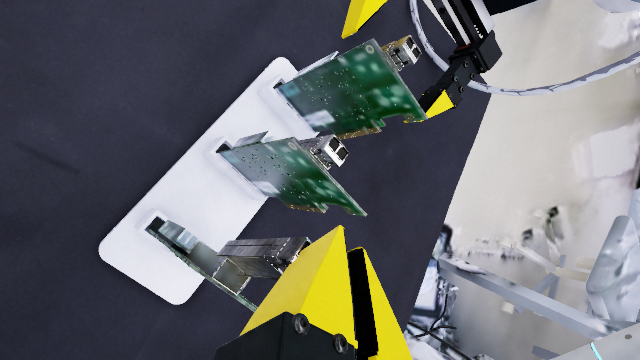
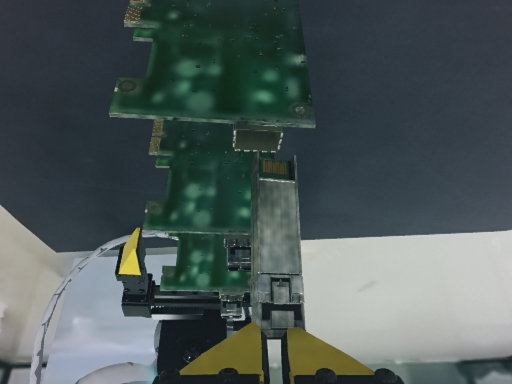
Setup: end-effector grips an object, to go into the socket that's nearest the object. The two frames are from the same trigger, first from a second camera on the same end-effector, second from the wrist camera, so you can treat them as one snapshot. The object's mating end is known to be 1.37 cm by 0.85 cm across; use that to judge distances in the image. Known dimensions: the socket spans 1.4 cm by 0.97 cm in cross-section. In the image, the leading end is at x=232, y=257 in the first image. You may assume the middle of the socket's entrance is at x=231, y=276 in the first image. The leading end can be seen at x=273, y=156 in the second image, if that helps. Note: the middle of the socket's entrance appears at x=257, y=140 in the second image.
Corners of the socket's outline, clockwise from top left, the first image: x=227, y=258, x=250, y=275, x=236, y=294, x=212, y=277
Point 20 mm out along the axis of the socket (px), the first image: x=249, y=288
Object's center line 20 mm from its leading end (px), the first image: x=254, y=258
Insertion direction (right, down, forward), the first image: [-0.55, 0.00, 0.84]
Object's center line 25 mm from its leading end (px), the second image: x=275, y=228
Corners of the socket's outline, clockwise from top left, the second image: x=236, y=129, x=281, y=131, x=276, y=151, x=234, y=149
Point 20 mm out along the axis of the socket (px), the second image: x=258, y=192
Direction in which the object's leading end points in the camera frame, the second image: [-0.01, -0.93, 0.38]
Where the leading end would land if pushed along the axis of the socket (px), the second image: x=272, y=153
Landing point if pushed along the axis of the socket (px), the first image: x=231, y=257
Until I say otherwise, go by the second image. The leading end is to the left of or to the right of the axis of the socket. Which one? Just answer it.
Right
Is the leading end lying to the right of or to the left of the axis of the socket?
Right
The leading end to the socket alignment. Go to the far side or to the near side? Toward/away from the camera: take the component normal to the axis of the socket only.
Near side
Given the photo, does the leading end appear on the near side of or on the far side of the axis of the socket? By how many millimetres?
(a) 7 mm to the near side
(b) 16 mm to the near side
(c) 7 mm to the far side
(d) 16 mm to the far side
c
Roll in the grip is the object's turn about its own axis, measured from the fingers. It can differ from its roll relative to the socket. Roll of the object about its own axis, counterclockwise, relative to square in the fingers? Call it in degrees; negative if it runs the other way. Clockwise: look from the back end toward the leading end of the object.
-15
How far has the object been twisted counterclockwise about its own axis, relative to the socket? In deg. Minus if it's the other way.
-8
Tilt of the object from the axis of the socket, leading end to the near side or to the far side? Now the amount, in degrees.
11° to the near side
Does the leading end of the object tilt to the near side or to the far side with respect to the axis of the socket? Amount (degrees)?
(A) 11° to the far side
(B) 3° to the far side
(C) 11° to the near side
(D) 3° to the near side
C
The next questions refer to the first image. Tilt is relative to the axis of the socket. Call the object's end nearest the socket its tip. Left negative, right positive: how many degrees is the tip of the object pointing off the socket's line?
-7°
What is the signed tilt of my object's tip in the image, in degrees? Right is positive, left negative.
-7°
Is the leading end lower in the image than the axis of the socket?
No
